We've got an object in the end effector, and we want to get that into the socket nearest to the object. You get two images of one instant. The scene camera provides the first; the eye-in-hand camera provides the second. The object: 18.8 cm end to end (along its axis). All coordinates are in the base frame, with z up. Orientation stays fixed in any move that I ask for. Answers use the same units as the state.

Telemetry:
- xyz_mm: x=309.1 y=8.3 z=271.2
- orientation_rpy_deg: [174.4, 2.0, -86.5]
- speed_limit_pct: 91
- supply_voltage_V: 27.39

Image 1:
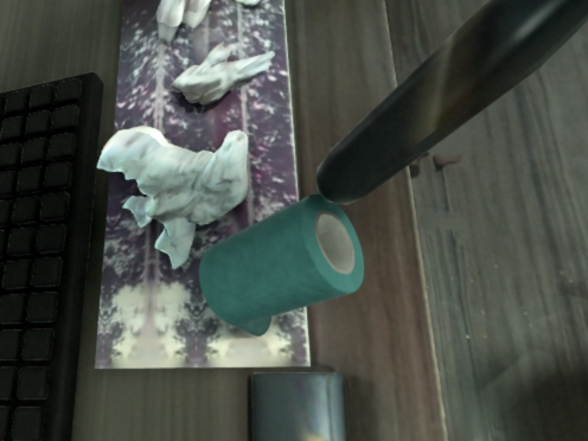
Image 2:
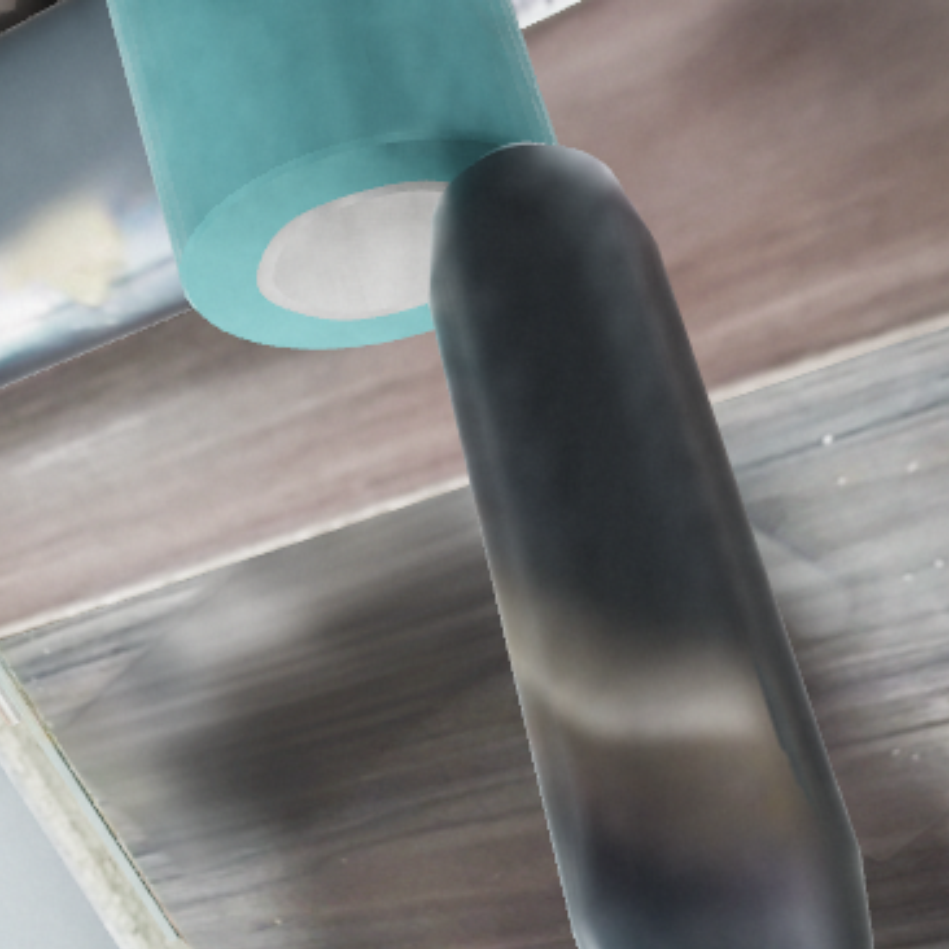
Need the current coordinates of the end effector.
x=309.1 y=8.3 z=271.2

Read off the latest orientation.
[174.4, 2.0, -86.5]
